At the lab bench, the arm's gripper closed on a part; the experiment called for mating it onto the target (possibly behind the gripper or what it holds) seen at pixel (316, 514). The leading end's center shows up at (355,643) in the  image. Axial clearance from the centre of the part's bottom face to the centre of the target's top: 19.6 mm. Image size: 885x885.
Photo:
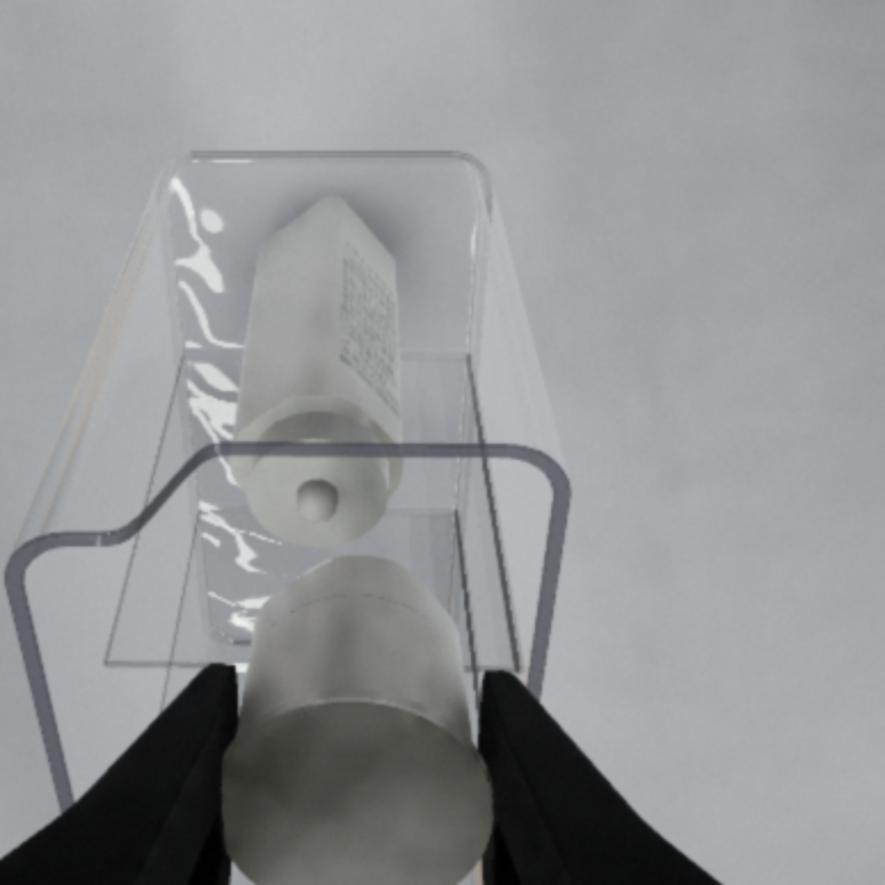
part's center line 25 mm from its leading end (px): (353,805)
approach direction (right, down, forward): [0.03, -0.55, 0.83]
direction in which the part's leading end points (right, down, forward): [0.04, -0.36, 0.93]
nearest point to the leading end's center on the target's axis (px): (309,629)

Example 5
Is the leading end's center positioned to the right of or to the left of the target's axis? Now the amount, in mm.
right, 5.4 mm

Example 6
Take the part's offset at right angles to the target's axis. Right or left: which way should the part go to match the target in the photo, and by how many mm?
Left, 5.4 mm

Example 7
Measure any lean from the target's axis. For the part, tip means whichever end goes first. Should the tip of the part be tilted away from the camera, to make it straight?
No

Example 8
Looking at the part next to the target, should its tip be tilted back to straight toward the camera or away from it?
Its tip should be tilted back toward the camera.

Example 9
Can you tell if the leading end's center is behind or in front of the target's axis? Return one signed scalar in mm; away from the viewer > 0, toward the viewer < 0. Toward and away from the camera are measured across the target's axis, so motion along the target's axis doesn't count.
2.2

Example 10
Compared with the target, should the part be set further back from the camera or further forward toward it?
Further forward

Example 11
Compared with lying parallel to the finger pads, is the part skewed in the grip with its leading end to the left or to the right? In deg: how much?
left, 0.2°
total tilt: 12.1°
